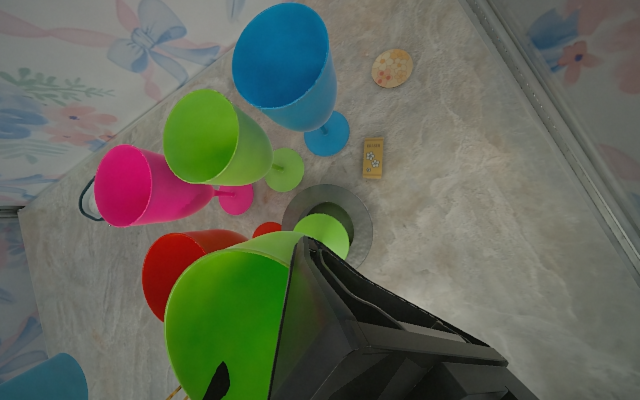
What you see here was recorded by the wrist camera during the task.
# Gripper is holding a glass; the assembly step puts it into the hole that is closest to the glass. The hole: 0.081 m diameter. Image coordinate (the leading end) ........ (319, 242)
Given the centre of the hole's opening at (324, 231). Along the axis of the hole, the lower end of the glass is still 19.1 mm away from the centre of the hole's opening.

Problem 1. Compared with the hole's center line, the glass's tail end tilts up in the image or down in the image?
Down
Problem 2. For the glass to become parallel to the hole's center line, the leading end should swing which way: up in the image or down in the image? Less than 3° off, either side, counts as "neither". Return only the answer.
Down
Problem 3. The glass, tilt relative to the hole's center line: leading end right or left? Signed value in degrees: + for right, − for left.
-4
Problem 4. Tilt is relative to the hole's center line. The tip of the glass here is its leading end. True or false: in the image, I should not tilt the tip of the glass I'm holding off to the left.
True
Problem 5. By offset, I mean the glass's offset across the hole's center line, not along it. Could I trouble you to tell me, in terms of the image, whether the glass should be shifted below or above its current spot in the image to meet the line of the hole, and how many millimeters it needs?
Above, 12 mm
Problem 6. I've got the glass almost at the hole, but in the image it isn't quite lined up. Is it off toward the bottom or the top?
bottom
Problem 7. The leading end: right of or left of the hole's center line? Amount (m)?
Left, 0.001 m
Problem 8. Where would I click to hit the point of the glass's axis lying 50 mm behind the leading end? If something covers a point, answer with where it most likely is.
(309, 255)
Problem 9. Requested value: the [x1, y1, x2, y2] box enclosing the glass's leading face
[291, 213, 349, 271]
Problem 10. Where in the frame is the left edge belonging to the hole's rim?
(296, 230)
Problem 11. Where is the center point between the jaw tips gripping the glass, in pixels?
(272, 301)
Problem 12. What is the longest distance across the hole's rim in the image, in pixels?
60 px
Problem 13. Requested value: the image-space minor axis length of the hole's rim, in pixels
57 px
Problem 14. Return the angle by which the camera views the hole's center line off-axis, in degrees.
16°
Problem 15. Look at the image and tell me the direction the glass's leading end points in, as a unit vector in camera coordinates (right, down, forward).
[0.19, -0.05, 0.98]
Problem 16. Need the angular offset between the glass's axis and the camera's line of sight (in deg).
19°
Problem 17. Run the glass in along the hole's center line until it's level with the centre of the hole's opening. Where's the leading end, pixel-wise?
(323, 240)
